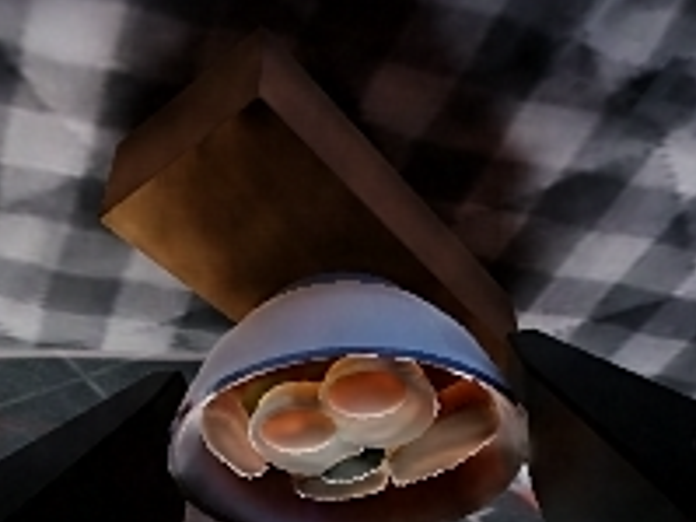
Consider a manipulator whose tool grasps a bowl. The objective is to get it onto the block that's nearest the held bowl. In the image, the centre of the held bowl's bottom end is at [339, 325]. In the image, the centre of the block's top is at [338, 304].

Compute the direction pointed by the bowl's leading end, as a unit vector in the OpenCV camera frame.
[-0.03, -0.66, 0.75]

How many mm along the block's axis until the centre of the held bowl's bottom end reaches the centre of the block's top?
1.2 mm

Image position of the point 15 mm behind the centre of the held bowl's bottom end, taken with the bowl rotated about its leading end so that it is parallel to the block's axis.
[344, 423]

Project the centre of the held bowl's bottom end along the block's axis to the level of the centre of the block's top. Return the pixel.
[339, 318]

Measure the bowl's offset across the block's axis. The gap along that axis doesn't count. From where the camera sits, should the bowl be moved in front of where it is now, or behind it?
in front

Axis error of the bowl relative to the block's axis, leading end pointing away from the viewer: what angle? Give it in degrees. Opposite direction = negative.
0.2

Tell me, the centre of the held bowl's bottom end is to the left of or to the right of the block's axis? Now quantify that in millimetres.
0.1 mm right

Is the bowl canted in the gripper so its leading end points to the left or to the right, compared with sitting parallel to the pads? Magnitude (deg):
0.7° left
